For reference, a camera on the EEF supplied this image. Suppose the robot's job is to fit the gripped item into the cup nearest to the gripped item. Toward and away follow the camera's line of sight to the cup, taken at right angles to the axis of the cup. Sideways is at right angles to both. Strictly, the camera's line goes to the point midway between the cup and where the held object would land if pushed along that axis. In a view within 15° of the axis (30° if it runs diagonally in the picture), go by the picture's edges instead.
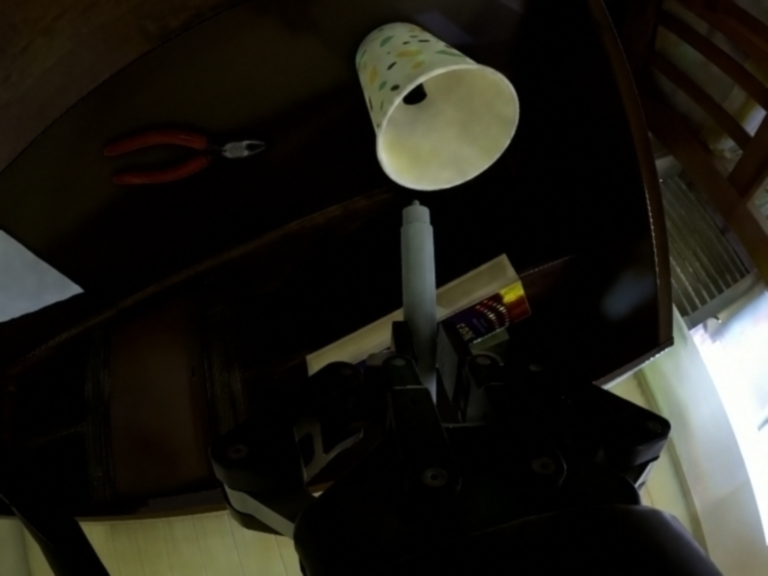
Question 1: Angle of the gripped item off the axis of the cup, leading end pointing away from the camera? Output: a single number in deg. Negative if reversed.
-5.8

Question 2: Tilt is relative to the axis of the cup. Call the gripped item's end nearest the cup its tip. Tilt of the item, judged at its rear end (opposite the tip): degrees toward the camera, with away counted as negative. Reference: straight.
-5.8°

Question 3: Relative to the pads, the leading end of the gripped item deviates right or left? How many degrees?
Left, 0.3 degrees

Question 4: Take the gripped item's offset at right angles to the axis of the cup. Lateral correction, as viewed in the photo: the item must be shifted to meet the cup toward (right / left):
Right

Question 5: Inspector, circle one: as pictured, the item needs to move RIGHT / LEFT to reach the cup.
Right

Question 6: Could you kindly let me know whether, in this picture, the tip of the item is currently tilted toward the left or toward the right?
The tip is tilted toward the right.

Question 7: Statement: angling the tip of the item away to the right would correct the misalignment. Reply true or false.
false
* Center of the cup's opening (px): (452, 133)
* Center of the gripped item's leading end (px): (415, 200)
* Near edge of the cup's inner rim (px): (424, 80)
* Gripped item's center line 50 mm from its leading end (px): (418, 293)
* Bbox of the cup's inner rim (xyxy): [381, 69, 516, 186]
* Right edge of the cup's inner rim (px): (514, 100)
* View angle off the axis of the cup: 44.4 degrees
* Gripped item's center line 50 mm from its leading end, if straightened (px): (452, 278)
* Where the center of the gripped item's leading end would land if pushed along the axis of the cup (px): (396, 163)
